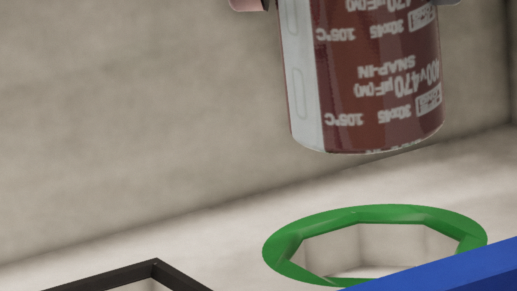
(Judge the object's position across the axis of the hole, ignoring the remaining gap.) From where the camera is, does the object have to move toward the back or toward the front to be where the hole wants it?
front
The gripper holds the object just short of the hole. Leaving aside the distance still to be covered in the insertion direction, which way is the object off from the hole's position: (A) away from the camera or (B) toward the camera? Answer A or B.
A
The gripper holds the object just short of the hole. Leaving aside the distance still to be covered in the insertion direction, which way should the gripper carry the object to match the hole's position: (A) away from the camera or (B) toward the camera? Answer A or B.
B
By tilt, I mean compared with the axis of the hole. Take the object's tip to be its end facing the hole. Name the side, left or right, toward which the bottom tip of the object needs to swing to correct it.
left
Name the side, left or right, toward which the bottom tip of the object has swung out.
right
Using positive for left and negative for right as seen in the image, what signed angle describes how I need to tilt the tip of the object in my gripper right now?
2°
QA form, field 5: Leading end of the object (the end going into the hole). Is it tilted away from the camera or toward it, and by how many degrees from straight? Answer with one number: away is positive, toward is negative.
2°
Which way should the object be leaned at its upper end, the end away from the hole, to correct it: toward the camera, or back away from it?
Back away from it
